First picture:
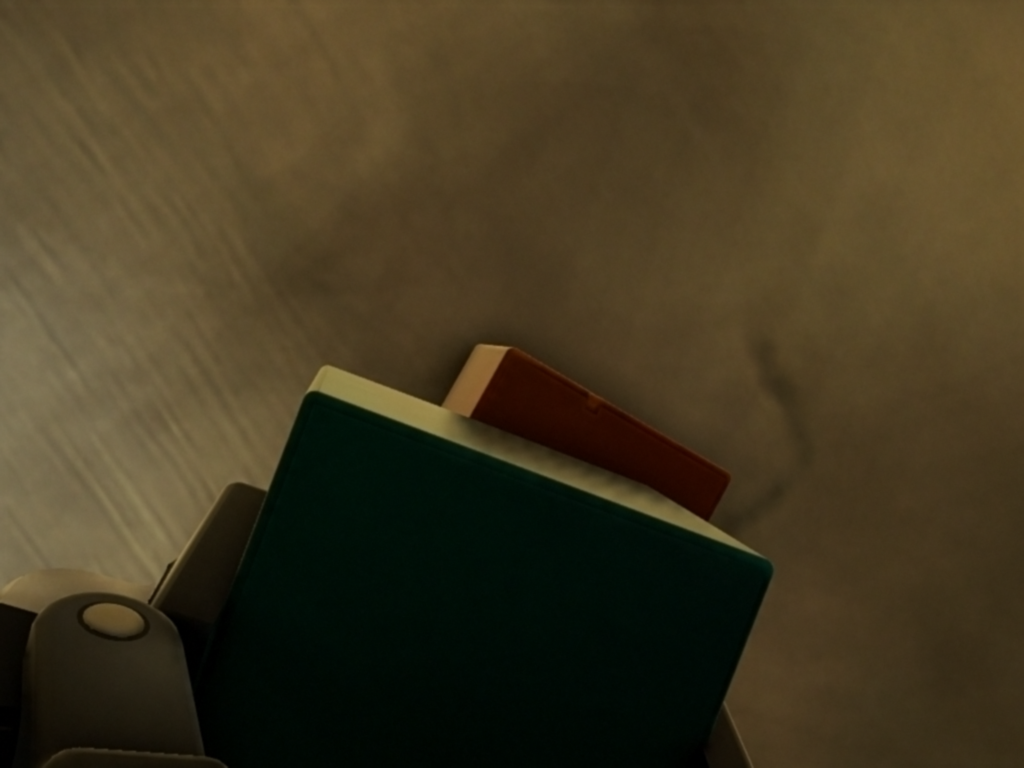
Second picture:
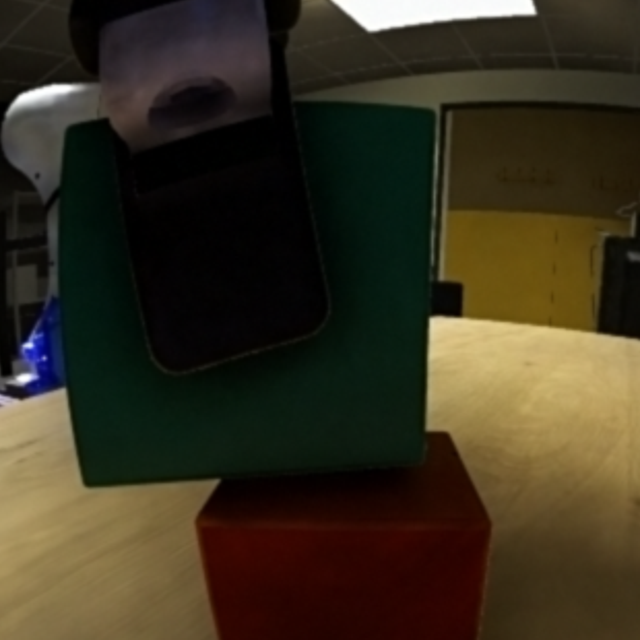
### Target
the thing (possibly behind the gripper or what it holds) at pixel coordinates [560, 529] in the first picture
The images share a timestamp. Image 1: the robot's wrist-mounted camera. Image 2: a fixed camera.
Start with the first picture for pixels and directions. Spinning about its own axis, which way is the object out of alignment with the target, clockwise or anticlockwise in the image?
It's out anticlockwise.
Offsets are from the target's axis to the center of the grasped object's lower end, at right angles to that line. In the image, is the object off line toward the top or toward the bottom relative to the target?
Toward the bottom
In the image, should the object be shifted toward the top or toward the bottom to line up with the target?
Toward the top
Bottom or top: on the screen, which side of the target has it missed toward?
bottom
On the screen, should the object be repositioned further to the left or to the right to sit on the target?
It should be repositioned further to the right.
